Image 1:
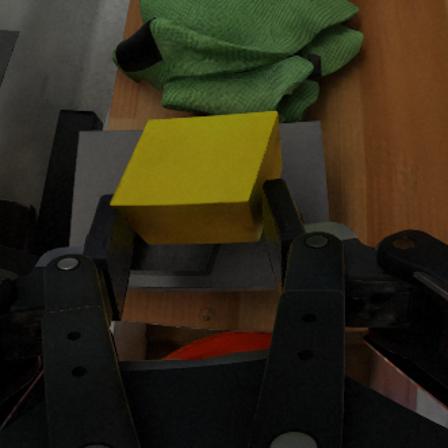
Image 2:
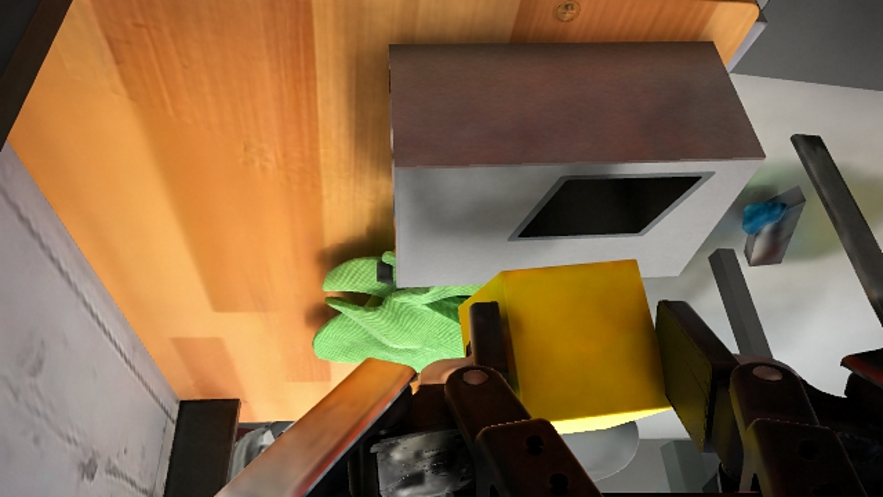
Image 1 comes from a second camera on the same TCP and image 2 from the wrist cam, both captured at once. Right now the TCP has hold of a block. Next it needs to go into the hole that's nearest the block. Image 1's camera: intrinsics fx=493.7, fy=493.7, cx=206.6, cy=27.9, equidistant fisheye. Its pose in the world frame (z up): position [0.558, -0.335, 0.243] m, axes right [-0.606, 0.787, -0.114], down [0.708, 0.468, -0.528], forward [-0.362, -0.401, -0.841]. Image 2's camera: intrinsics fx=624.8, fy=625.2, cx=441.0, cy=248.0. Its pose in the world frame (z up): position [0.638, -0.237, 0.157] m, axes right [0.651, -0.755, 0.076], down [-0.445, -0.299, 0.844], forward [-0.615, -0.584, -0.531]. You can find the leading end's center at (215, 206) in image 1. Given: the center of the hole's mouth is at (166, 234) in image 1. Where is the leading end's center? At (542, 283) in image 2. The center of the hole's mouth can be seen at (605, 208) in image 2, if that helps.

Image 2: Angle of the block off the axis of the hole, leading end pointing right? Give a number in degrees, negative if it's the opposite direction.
0
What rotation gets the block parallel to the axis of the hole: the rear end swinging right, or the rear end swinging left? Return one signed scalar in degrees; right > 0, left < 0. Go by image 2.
0
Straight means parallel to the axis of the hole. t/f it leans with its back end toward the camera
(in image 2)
false
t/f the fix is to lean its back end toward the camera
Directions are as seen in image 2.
true
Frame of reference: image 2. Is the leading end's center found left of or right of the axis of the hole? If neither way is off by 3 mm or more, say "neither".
left
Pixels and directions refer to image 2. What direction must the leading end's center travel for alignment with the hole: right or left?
right
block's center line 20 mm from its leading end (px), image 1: (206, 186)
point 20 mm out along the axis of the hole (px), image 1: (155, 226)
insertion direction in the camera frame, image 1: [0.11, 0.53, 0.84]
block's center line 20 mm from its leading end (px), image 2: (556, 350)
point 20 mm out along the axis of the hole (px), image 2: (620, 264)
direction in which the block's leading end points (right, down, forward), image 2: [-0.12, -0.91, 0.40]
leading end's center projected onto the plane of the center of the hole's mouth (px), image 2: (531, 223)
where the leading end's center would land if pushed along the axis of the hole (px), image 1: (221, 217)
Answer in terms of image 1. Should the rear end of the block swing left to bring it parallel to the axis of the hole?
no
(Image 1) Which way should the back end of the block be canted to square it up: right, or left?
It should be canted right.
